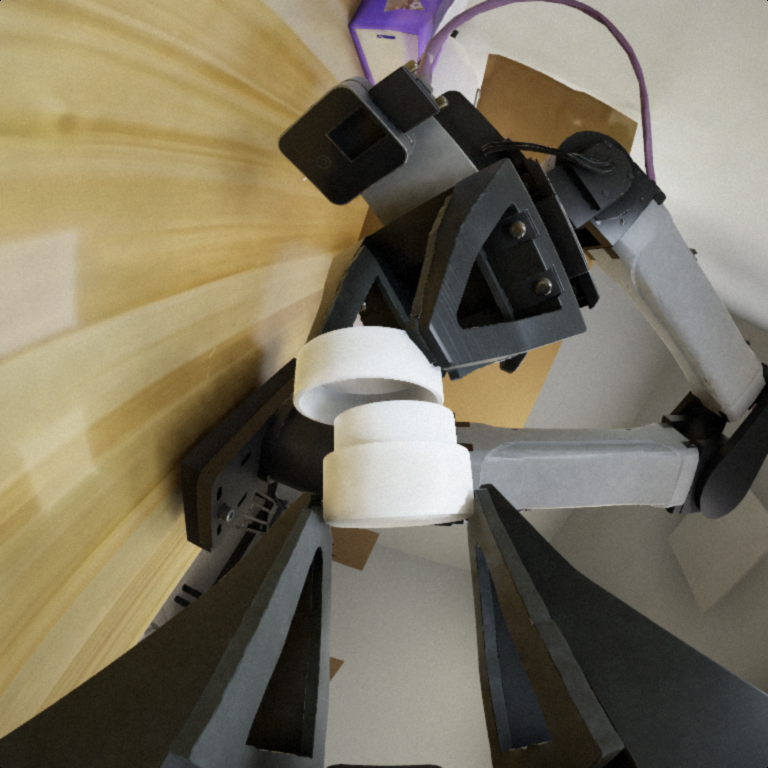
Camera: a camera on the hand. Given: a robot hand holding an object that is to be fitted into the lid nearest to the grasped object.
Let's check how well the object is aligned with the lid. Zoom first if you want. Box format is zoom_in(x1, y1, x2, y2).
zoom_in(240, 300, 520, 580)
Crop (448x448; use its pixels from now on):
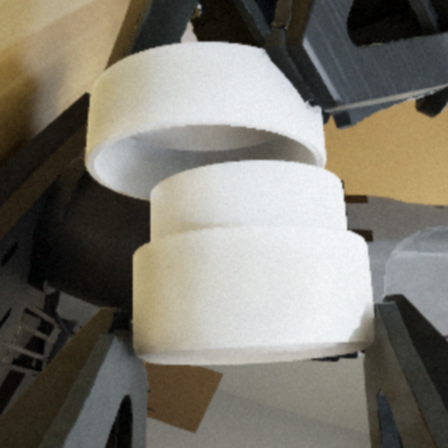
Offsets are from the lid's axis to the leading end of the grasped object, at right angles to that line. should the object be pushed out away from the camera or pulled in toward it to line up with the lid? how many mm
pulled in toward the camera, 7.4 mm
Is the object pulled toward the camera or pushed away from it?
pushed
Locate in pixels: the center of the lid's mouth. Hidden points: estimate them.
(205, 171)
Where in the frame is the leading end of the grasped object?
(246, 196)
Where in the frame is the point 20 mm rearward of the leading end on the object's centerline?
(254, 329)
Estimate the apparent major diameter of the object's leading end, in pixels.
192 px
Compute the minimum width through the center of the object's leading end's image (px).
62 px
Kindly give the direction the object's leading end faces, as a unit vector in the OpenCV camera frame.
[-0.05, -0.91, 0.41]
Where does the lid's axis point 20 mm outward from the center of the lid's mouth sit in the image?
(207, 314)
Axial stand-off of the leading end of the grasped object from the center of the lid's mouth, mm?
1.5 mm
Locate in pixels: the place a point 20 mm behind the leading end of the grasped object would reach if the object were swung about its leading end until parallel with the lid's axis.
(251, 329)
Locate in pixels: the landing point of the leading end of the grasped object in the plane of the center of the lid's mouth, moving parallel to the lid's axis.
(246, 186)
